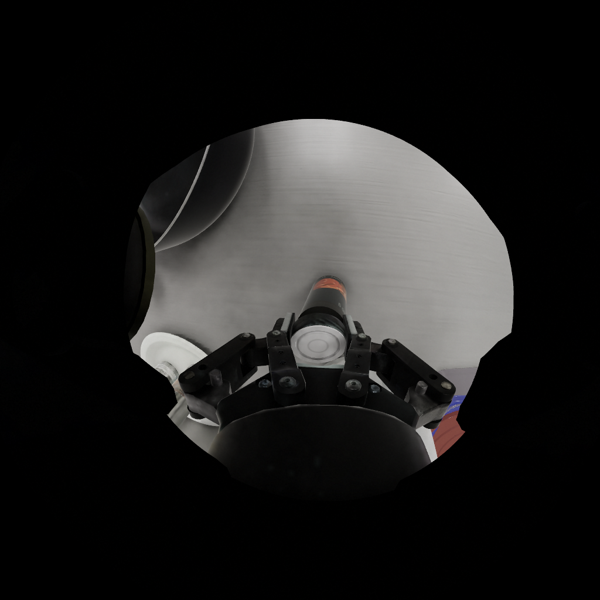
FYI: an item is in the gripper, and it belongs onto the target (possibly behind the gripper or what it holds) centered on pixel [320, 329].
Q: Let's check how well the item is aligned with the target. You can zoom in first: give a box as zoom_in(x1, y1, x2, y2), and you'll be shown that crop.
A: zoom_in(270, 260, 380, 370)
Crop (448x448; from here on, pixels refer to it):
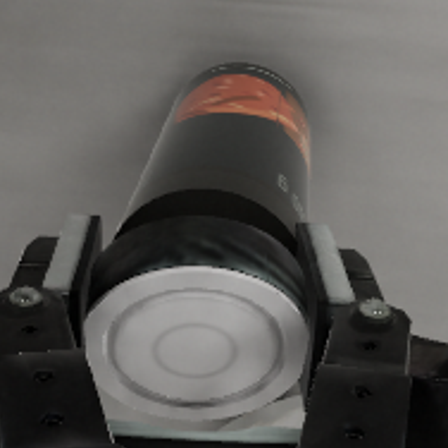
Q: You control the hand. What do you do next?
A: Swing the item's back end 9° left and 15° to the near side, pivoting on its leading end. Shift the item 1.1 mm right and 3.4 mm to the far side. Then slide it straight on.
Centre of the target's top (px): (205, 282)
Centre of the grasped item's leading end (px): (196, 298)
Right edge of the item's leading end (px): (303, 309)
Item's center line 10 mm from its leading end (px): (195, 339)
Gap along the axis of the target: 12.2 mm
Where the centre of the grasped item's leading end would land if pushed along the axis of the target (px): (203, 266)
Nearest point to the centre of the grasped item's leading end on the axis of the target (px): (198, 315)
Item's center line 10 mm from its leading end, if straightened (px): (188, 327)
